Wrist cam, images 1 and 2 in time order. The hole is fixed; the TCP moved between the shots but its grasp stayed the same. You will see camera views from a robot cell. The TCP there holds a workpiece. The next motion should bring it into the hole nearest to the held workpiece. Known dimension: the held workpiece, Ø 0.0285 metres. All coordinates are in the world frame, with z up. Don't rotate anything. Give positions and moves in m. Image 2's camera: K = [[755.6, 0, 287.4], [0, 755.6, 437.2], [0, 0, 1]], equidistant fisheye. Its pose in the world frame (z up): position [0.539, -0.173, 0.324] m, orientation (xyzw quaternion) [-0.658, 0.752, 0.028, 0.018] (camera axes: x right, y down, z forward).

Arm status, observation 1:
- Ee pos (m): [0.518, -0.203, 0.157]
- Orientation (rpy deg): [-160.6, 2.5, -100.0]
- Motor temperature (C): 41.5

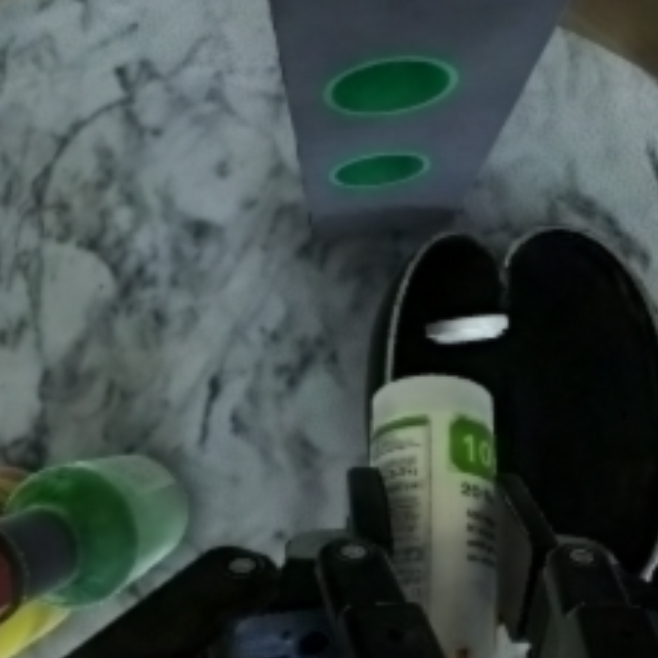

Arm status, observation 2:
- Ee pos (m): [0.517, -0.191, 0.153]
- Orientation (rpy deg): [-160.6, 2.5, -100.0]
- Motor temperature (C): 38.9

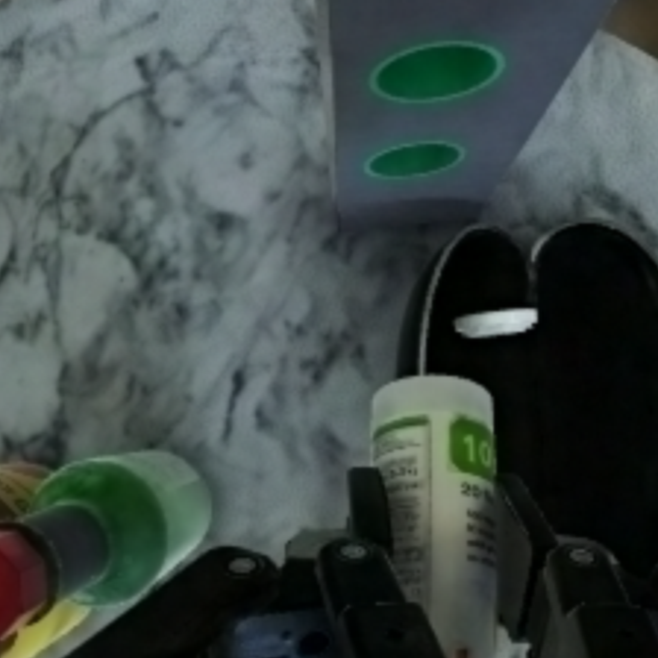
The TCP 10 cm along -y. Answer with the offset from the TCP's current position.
[0.000, -0.100, 0.000]
